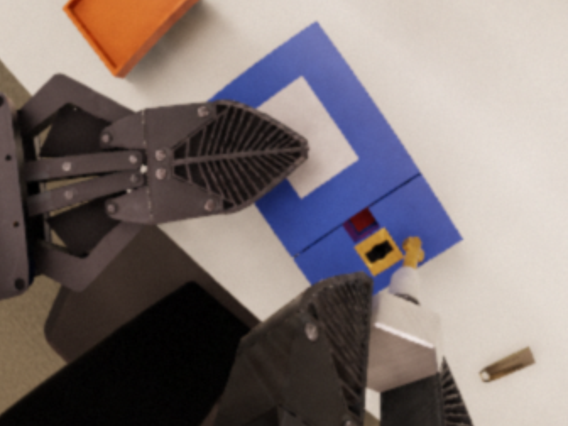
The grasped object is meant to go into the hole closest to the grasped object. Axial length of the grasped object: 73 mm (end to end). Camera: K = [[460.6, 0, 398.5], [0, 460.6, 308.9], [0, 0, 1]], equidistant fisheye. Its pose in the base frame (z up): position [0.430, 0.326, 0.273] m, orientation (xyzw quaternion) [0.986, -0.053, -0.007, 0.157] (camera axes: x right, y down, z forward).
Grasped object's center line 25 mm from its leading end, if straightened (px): (418, 248)

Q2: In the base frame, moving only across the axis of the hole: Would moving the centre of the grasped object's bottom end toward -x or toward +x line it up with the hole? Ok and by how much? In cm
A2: 1.82 cm -x
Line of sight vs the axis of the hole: 11°

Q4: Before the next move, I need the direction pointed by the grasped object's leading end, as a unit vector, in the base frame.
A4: [0.22, 0.43, -0.87]
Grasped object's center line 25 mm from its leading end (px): (407, 274)
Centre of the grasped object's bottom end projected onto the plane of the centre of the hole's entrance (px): (414, 234)

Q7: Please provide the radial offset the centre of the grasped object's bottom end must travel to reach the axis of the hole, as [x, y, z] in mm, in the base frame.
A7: [-18.2, -7.0, 0.0]

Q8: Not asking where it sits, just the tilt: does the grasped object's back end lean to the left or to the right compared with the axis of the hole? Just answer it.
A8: Left

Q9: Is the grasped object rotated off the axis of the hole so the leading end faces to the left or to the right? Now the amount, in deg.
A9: 10° right

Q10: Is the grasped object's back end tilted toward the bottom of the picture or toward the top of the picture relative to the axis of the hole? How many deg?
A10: 27° down
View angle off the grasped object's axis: 37°

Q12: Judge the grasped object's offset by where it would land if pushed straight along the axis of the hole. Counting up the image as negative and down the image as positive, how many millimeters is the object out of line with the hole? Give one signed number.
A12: -8.9 mm

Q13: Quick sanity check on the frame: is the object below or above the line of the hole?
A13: Above

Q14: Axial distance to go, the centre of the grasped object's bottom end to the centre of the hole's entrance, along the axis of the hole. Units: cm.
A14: Unclear from nearly end-on: roughly 0.20 to 2.50 cm. A look from the side would settle it.
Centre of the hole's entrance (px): (379, 252)
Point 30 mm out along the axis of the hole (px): (376, 265)

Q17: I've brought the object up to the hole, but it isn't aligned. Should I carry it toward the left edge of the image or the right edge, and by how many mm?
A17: The left edge, 17.4 mm

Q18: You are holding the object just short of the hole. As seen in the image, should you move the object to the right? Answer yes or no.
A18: No
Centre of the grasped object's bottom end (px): (416, 238)
